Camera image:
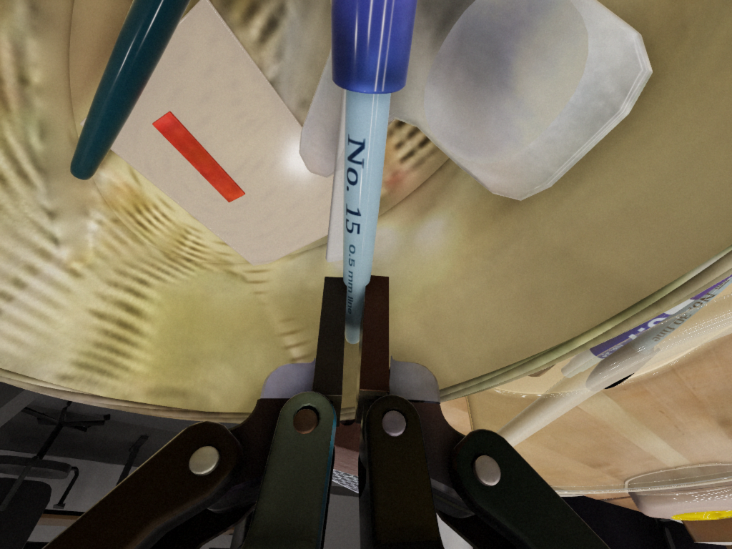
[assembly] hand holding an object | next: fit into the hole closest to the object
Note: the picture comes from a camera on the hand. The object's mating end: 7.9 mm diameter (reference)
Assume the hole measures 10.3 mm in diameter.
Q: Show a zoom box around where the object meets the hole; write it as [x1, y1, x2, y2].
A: [270, 250, 480, 460]
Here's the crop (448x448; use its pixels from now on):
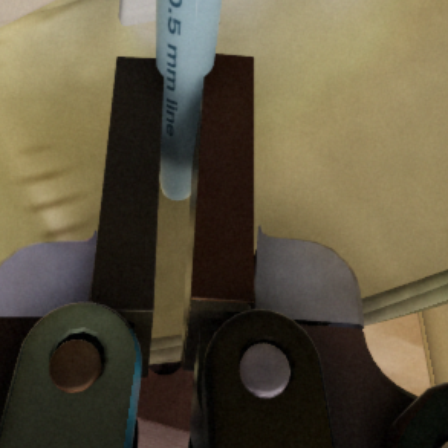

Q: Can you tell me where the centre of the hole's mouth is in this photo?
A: [164, 353]

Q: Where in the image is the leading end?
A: [177, 189]

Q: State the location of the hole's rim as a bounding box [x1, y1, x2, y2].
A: [144, 332, 185, 375]

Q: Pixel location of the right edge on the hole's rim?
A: [185, 355]

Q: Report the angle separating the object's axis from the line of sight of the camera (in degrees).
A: 33.5

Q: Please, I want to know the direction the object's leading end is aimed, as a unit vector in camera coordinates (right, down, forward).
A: [-0.07, 0.70, 0.71]

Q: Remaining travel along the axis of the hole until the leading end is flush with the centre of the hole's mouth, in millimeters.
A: 73.5 mm

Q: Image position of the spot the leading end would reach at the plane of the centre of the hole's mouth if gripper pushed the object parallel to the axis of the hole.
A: [163, 343]

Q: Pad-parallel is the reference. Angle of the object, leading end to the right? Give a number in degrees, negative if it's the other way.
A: 1.3

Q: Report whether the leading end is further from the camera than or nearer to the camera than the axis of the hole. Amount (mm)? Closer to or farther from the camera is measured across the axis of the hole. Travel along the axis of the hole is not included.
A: 2.3 mm further

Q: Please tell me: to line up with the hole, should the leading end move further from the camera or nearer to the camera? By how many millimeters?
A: 2.3 mm nearer
